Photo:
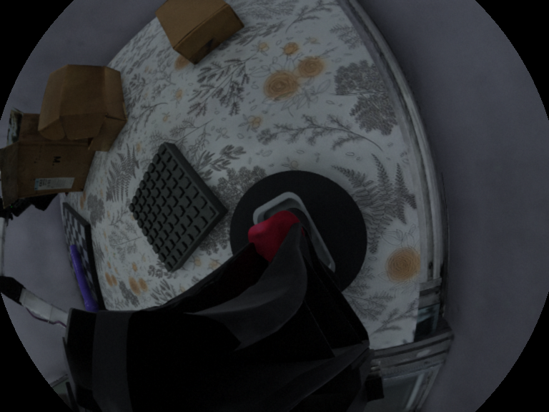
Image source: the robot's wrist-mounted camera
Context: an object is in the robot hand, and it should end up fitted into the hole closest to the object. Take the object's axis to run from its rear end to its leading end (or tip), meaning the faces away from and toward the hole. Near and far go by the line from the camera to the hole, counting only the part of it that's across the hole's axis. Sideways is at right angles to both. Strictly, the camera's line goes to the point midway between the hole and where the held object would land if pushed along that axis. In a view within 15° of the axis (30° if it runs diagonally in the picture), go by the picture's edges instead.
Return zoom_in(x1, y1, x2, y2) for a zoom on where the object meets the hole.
zoom_in(220, 130, 420, 330)
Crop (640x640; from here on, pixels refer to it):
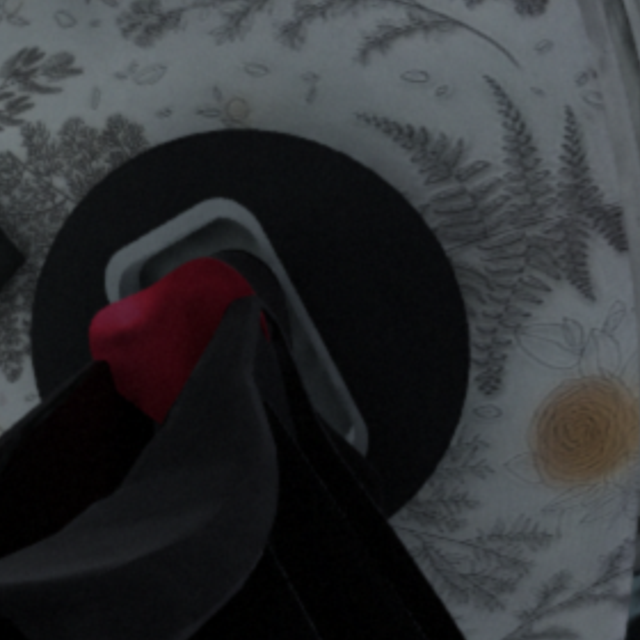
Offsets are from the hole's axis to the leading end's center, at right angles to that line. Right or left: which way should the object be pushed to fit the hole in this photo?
It should be pushed to the left.
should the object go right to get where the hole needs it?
no
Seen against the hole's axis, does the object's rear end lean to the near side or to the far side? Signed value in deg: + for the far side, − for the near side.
-5
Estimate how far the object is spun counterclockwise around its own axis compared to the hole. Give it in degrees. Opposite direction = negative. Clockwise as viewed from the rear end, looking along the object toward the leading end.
0
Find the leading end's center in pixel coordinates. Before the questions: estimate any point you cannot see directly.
[250, 421]
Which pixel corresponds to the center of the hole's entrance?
[235, 366]
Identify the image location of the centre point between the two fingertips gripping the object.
[162, 319]
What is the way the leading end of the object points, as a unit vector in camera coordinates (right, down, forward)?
[0.26, -0.02, 0.97]
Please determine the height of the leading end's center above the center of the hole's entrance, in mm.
28.5 mm
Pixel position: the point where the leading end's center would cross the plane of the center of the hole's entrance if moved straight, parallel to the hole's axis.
[269, 383]
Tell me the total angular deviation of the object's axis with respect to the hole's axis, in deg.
5°
